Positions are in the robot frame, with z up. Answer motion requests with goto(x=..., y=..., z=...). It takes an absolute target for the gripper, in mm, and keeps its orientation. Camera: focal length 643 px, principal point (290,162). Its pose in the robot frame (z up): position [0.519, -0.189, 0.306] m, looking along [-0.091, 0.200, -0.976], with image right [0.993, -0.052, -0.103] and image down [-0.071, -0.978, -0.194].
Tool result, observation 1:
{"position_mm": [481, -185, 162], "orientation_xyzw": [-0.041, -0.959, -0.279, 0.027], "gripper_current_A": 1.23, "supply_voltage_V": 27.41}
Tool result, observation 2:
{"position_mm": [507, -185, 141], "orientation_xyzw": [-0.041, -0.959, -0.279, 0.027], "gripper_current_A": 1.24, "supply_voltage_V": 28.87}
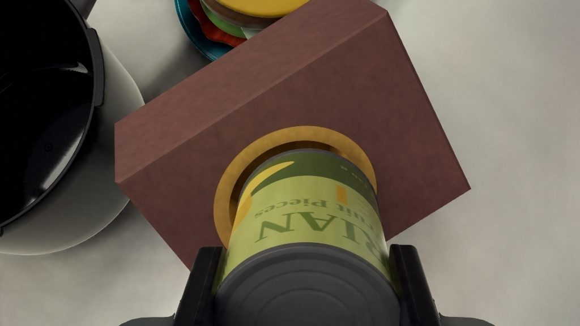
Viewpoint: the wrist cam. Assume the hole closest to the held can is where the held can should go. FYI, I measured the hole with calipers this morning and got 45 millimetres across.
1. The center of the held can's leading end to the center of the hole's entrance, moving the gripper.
goto(x=503, y=-180, z=131)
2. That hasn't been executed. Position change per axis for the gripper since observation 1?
[26, 0, -21]
